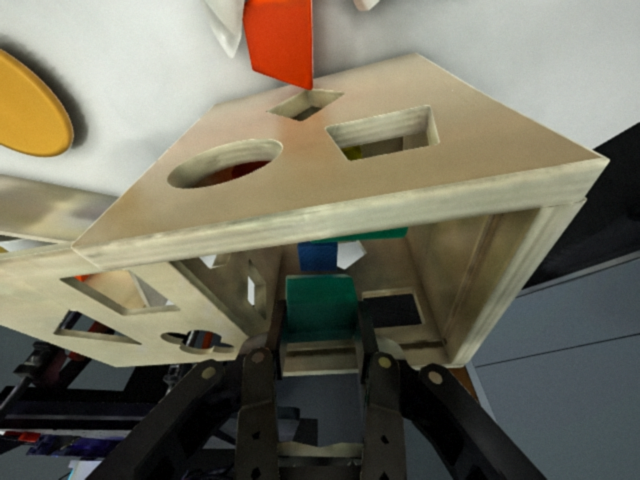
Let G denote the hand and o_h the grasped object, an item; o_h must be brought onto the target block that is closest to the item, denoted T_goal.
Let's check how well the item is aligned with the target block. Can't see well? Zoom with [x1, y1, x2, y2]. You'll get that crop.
[240, 190, 410, 360]
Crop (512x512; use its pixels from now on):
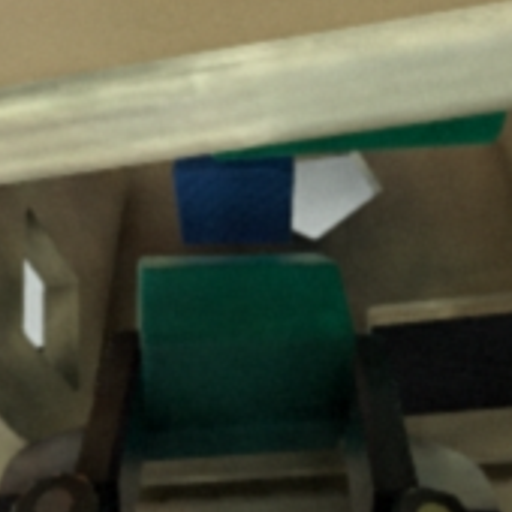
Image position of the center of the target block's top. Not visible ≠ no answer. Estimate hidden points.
(234, 211)
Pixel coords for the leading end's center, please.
(226, 274)
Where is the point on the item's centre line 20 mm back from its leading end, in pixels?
(235, 355)
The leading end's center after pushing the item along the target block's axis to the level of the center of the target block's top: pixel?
(228, 204)
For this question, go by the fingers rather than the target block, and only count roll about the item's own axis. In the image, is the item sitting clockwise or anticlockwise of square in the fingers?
clockwise
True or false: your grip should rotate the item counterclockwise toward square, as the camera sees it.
True
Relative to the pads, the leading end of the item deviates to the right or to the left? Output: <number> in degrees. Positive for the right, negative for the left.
-8
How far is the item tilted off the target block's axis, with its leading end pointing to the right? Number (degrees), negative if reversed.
-7
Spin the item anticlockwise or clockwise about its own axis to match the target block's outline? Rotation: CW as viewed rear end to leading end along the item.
Anticlockwise
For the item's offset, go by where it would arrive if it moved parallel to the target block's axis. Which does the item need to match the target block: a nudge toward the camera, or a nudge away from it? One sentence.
It needs a nudge away from the camera.
